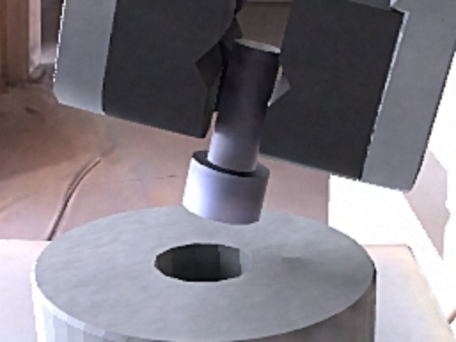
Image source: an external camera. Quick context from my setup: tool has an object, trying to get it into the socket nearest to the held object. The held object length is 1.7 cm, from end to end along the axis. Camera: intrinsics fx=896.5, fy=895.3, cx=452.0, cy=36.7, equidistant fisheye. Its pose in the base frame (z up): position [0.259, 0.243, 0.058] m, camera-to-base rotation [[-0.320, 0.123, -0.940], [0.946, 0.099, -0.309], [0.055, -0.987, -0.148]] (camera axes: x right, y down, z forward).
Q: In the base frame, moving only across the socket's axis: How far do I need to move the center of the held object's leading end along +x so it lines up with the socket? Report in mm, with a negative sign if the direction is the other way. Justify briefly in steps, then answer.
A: Move right ≈ -1.9 mm, along [-0.56, 0.83, 0.00]
Move to the far side ≈ -2.6 mm, along [-0.83, -0.56, 0.00]
x: -1.9 × -0.56 + -2.6 × -0.83 = 3.2 mm
Answer: +3.2
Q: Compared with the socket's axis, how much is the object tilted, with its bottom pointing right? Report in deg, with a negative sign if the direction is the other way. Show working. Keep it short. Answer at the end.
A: Bottom at (221, 209)
10 mm back along its center line: (242, 113)
If it were straight, that would be at (220, 111)
The difference has a component of 22.3 px right
At about 10.28 px/mm, that's 22.3 / 10.28 = 2.2 mm
Its rear end leans asin(2.2 / 10) = 13° that way, so its bottom points left
Answer: -13
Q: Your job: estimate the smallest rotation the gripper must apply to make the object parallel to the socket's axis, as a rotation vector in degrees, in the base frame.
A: [10, 8, 0]
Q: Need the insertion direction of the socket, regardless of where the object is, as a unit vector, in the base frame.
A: [0.00, 0.00, -1.00]
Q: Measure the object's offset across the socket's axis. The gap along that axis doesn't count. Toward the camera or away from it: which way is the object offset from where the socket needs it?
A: Away
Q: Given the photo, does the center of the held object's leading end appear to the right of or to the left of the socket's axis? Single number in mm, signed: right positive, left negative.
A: +1.9
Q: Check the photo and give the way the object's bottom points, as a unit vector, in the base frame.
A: [0.13, -0.17, -0.98]
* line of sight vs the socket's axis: 67°
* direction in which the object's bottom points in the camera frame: [-0.26, 0.96, 0.07]
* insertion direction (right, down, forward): [-0.06, 0.99, 0.15]
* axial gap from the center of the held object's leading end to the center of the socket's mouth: 4.6 mm
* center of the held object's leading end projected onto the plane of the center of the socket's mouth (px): (221, 251)
